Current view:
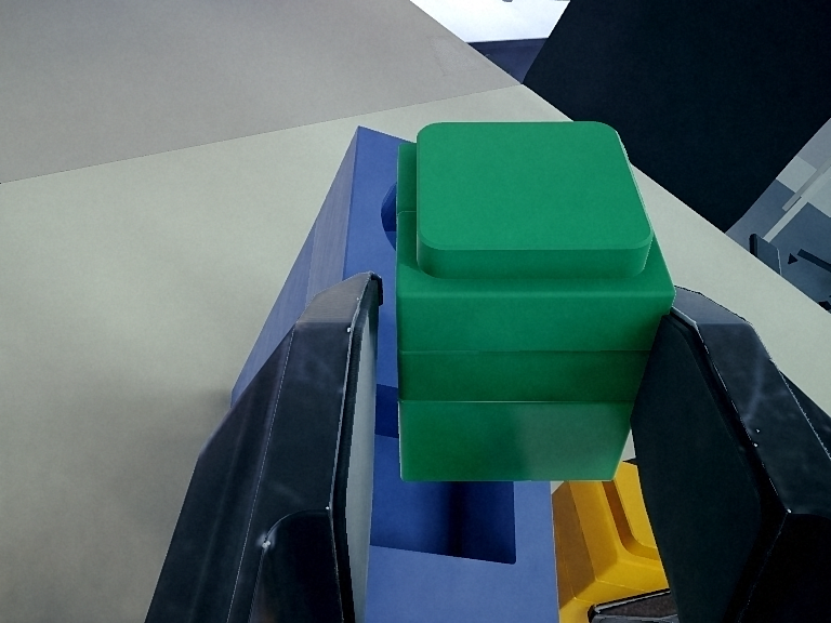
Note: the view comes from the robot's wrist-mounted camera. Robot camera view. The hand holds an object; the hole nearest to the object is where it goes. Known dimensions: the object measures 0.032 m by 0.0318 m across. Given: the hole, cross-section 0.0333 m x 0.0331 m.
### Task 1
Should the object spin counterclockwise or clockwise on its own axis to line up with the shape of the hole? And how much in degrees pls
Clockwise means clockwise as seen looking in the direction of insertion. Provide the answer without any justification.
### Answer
Counterclockwise, 1°
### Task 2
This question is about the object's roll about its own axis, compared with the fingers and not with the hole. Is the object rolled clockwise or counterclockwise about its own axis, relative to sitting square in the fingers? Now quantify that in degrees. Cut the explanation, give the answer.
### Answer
Counterclockwise, 1°
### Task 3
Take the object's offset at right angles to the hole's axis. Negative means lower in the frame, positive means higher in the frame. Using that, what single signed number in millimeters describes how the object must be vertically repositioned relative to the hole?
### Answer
-0.7 mm
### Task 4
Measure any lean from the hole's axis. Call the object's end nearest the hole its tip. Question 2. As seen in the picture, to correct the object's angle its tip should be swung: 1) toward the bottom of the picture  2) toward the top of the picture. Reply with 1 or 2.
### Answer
2
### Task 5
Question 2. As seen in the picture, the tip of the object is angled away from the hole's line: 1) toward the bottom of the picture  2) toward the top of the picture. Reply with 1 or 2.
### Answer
1
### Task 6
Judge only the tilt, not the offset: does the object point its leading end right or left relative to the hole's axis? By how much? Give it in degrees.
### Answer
Right, 21°
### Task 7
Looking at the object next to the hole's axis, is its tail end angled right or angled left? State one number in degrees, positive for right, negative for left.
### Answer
-21
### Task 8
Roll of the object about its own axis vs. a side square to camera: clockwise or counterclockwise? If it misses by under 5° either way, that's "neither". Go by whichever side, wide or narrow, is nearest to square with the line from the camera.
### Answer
Counterclockwise
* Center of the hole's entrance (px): (440, 471)
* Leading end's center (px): (499, 397)
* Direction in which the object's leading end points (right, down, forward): [0.00, 0.71, 0.71]
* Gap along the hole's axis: 34.8 mm
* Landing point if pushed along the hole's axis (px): (419, 464)
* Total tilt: 26°
